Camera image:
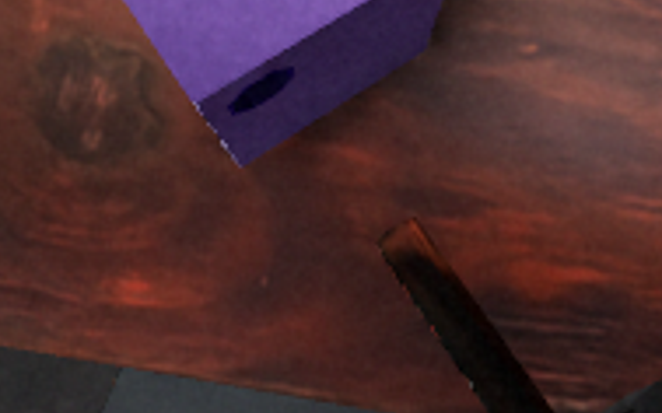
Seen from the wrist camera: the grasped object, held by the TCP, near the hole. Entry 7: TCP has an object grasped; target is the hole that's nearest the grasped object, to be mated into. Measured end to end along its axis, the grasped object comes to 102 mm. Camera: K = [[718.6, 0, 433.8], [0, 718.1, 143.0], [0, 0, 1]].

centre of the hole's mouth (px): [262, 91]
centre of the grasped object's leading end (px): [396, 232]
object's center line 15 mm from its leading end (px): [452, 314]
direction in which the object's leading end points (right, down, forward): [-0.57, -0.75, 0.34]
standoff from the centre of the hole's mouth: 28 mm

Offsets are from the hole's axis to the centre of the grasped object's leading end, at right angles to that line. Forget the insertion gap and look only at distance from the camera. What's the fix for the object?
Move it toward the camera.

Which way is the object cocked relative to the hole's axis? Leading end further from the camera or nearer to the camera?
further

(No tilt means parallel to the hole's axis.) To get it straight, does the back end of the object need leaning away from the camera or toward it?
Away from the camera

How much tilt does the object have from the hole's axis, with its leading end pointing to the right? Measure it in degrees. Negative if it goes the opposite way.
0
